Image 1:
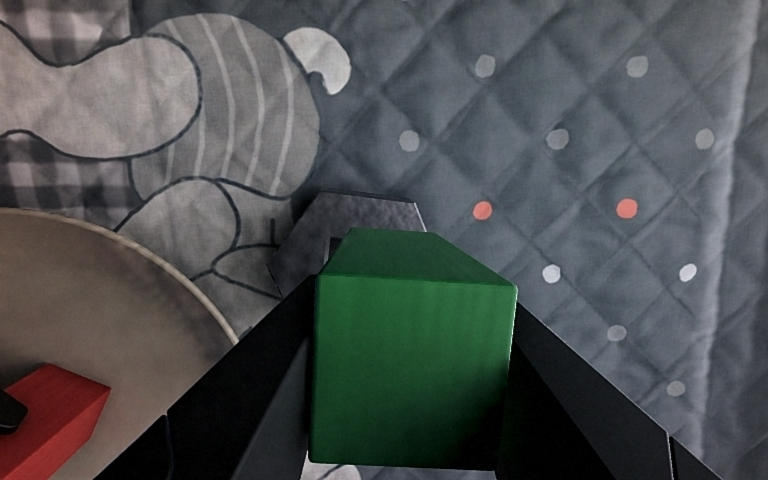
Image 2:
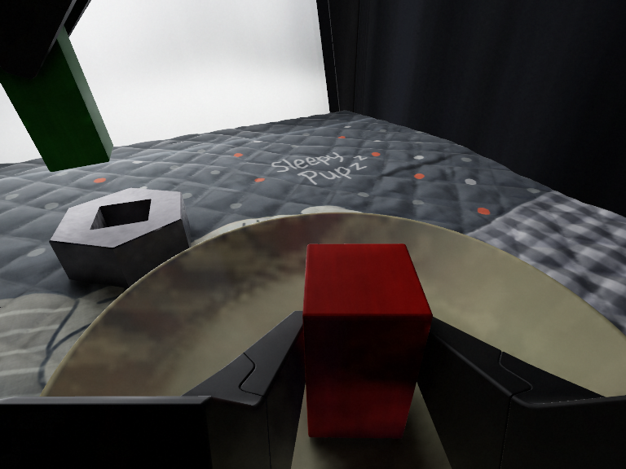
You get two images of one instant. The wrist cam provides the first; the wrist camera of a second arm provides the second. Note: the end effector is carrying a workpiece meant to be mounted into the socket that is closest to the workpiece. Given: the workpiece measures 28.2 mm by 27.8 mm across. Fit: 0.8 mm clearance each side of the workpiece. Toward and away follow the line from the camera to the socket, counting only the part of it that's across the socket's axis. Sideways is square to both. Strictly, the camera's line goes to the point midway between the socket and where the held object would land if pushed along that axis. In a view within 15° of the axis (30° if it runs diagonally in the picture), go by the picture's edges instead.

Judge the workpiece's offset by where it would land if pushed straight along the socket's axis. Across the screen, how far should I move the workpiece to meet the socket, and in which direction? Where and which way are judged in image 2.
8.0 mm to the right

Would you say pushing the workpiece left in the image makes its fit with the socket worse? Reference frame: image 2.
Yes

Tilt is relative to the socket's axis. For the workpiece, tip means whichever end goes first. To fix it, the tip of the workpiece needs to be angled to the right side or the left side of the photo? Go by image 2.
It needs to be angled to the left side.

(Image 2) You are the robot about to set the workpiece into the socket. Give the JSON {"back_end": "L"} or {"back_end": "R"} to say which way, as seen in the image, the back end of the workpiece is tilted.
{"back_end": "L"}

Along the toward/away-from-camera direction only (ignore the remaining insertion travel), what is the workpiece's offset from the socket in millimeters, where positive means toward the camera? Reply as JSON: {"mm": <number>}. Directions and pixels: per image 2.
{"mm": -13.0}

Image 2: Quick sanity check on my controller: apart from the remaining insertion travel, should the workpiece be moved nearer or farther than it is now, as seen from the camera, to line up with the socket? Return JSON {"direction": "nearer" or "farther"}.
{"direction": "nearer"}
